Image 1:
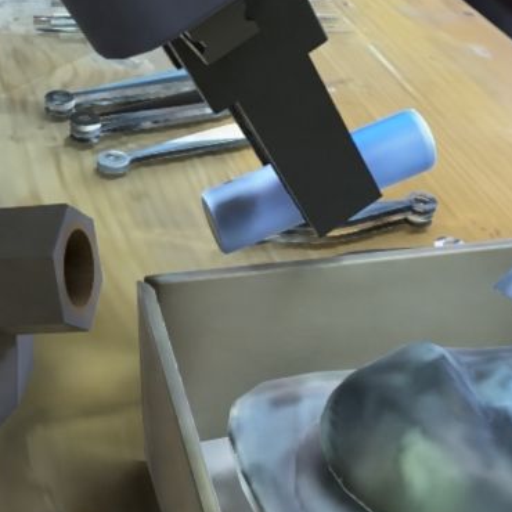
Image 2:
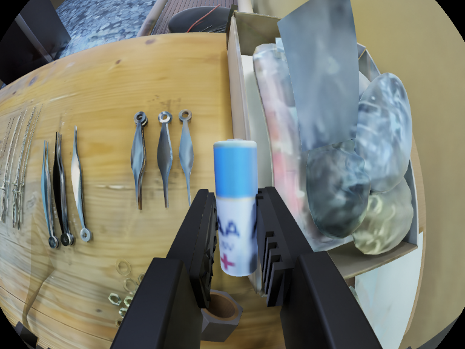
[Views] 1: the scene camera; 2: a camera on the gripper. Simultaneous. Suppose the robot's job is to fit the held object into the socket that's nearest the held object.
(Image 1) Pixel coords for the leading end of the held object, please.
(211, 224)

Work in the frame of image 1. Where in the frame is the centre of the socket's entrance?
(79, 268)

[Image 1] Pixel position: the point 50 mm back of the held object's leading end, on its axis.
(421, 139)

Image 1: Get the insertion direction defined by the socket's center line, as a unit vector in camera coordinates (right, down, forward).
[-0.98, 0.07, 0.19]

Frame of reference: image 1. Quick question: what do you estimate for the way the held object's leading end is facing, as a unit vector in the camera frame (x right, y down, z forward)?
[-0.91, 0.36, -0.18]

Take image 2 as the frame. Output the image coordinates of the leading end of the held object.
(239, 267)

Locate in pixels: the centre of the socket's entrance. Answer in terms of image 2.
(219, 305)

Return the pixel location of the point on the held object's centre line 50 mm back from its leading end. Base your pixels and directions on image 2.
(235, 142)

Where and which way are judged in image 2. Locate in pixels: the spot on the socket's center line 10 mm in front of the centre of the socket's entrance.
(227, 293)

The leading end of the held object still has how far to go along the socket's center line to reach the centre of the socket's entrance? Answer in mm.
30 mm

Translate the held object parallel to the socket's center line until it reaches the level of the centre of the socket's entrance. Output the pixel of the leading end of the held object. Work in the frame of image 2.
(211, 312)

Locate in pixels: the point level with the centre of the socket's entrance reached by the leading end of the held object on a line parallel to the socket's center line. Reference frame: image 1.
(76, 233)

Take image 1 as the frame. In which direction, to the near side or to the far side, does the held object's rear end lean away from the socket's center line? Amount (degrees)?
Far side, 20°

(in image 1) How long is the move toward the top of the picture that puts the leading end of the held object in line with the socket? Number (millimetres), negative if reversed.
-8

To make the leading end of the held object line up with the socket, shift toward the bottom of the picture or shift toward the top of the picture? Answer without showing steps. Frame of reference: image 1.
Down

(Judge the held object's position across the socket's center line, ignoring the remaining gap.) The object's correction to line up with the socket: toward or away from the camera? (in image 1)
Away

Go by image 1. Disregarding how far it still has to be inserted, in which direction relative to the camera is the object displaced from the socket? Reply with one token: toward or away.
toward
